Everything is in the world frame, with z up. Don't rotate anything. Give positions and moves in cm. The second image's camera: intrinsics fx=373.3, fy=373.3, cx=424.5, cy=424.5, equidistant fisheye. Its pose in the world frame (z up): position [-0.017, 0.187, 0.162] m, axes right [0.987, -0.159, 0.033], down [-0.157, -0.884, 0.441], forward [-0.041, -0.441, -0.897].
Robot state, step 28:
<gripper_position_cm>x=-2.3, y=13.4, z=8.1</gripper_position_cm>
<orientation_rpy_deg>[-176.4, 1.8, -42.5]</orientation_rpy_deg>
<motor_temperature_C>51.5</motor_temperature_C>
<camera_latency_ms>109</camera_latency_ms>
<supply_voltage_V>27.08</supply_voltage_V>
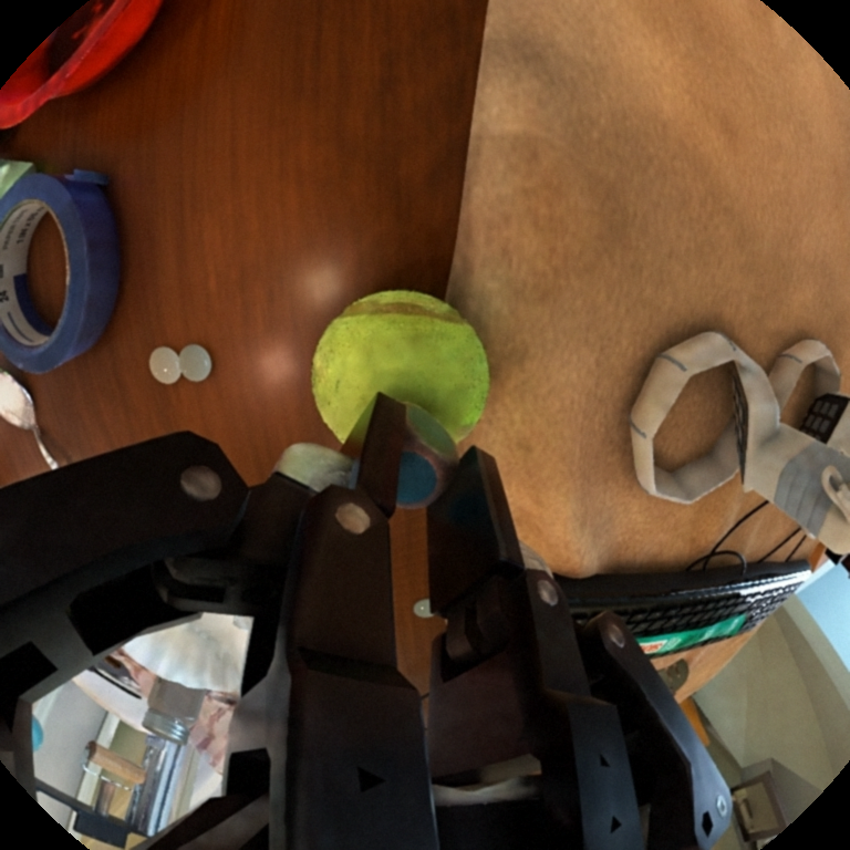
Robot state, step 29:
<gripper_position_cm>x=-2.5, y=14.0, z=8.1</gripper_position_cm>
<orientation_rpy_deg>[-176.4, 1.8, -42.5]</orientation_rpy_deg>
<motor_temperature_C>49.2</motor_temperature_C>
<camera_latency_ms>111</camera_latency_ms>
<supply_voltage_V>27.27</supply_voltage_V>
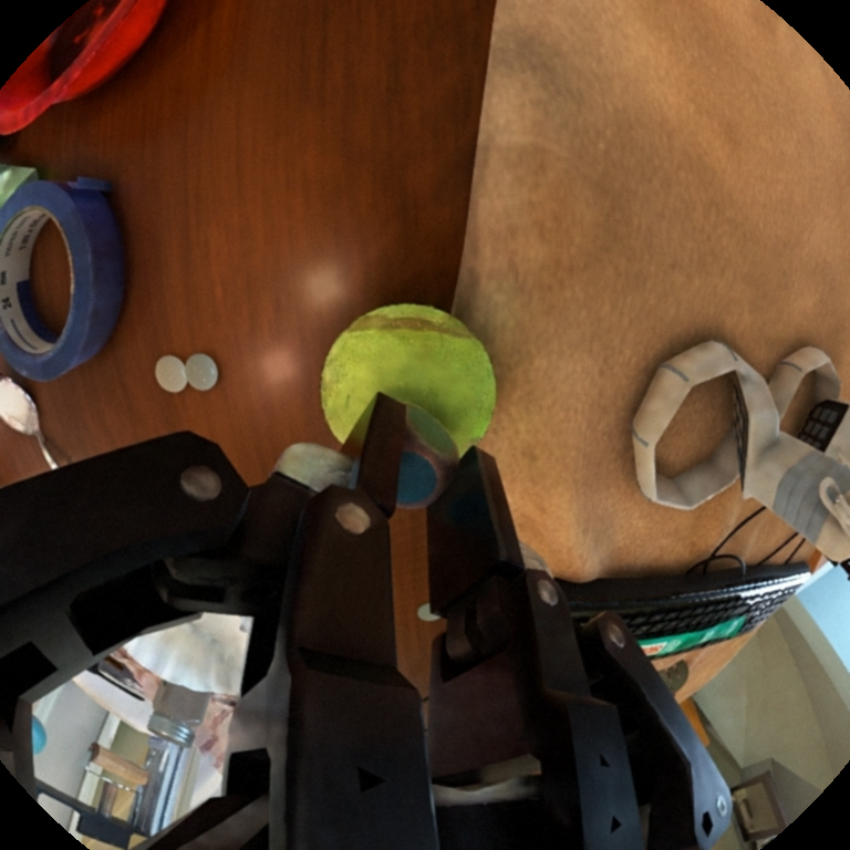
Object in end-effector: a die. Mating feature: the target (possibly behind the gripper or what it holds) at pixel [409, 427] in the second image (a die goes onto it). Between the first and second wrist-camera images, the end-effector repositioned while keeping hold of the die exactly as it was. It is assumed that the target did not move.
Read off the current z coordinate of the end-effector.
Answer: 8.1
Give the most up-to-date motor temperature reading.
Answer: 49.2 C
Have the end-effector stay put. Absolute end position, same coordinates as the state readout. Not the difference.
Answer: x=-2.5, y=14.0, z=8.1
